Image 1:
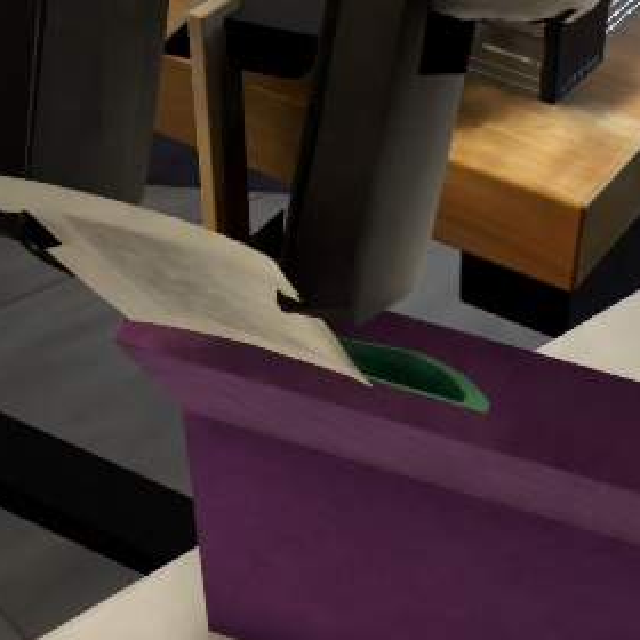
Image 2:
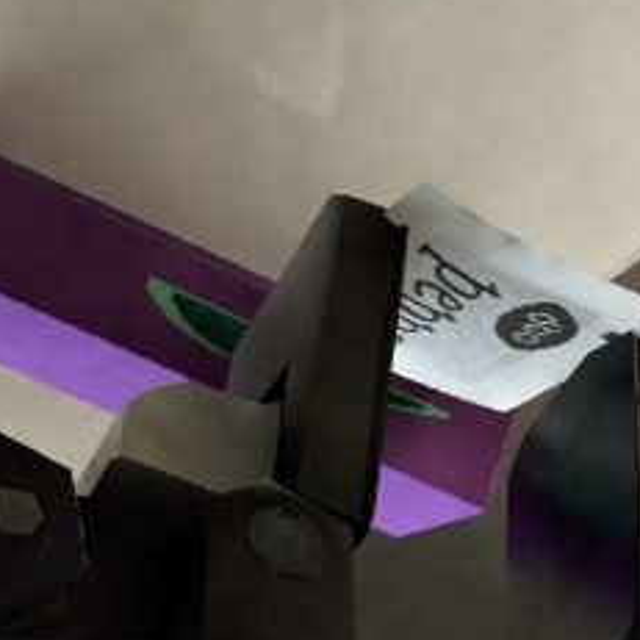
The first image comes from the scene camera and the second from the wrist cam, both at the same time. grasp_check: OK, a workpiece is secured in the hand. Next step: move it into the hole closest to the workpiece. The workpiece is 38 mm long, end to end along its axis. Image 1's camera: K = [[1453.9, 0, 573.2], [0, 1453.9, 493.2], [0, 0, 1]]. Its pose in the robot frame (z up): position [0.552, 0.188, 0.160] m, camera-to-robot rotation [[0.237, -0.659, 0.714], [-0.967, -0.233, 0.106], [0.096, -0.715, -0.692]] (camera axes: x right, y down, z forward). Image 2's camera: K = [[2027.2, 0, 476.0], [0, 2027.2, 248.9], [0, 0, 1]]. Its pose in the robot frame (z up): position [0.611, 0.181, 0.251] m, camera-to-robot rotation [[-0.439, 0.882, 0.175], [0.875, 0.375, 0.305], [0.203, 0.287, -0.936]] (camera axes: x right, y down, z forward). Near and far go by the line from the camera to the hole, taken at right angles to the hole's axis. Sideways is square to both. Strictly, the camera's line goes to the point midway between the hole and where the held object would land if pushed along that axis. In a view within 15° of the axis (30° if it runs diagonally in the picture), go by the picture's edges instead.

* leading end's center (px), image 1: (253, 349)
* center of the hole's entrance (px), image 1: (341, 350)
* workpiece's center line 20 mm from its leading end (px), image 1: (189, 284)
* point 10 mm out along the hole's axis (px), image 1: (320, 315)
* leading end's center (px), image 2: (387, 363)
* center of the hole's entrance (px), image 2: (296, 365)
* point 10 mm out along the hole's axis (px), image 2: (331, 346)
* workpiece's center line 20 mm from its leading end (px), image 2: (472, 311)
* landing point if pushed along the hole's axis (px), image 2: (377, 368)
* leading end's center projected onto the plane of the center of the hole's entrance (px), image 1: (259, 358)
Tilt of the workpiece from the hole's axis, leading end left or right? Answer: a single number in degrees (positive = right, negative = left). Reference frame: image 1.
1.0
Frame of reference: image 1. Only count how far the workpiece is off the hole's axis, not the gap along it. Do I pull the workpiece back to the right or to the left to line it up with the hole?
right
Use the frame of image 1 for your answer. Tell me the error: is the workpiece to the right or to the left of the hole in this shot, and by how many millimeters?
To the left, 8.5 millimeters
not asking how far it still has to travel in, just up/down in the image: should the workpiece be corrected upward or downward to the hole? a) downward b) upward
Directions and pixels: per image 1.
b
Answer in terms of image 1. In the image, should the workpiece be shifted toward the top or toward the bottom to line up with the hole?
Toward the top
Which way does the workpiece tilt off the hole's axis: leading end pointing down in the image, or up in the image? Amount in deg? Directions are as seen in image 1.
3.3 degrees up
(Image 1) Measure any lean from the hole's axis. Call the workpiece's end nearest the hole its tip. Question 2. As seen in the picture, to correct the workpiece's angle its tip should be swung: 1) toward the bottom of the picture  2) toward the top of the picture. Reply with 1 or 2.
1
